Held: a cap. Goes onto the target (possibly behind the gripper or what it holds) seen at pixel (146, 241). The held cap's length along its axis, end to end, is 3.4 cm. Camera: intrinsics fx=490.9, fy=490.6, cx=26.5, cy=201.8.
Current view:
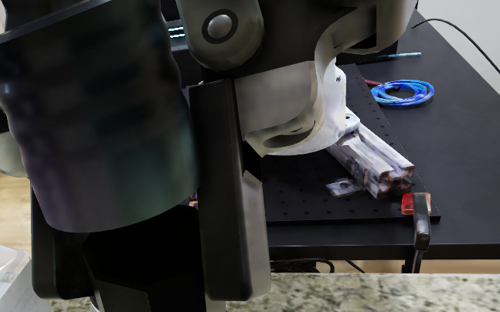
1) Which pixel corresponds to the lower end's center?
(121,190)
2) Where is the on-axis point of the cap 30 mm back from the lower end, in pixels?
(69,34)
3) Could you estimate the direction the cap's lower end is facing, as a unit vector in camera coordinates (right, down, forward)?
[0.35, 0.87, 0.33]
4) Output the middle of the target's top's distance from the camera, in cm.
9.6 cm
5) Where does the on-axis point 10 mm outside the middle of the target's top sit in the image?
(138,200)
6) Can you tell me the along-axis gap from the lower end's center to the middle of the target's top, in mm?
9.2 mm
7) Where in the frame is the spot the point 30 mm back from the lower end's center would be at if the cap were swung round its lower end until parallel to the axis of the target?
(88,36)
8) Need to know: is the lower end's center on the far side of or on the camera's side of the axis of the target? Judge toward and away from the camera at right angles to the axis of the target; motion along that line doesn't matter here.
Far side
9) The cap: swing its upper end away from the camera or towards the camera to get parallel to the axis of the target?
Towards
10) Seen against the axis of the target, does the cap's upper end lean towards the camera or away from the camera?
Away
